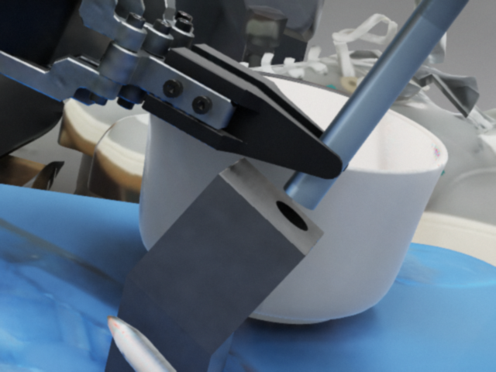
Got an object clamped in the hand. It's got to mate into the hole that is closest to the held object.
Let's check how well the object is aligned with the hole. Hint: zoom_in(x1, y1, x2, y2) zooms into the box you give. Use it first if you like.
zoom_in(250, 100, 440, 290)
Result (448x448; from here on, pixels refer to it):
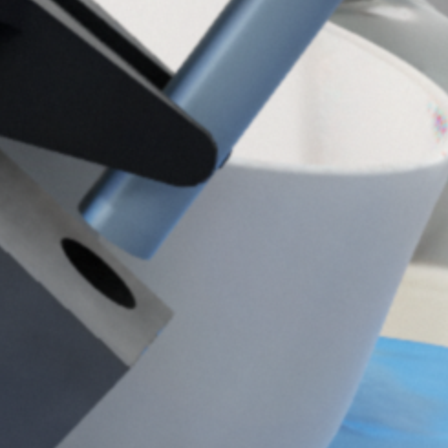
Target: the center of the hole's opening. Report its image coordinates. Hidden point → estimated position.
(98, 273)
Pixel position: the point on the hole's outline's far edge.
(107, 263)
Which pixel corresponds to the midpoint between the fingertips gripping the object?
(234, 166)
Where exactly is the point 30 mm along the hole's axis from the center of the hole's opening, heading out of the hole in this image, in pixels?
(255, 105)
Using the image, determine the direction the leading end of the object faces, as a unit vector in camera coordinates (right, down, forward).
[-0.57, 0.78, 0.25]
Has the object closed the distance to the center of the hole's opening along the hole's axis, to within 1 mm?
No
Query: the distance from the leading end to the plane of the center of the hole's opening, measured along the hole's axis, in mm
5.5
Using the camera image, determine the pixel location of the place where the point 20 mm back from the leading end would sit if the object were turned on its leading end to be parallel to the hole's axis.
(219, 119)
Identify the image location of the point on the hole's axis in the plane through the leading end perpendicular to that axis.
(126, 243)
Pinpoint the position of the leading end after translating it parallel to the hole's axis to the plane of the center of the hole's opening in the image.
(86, 261)
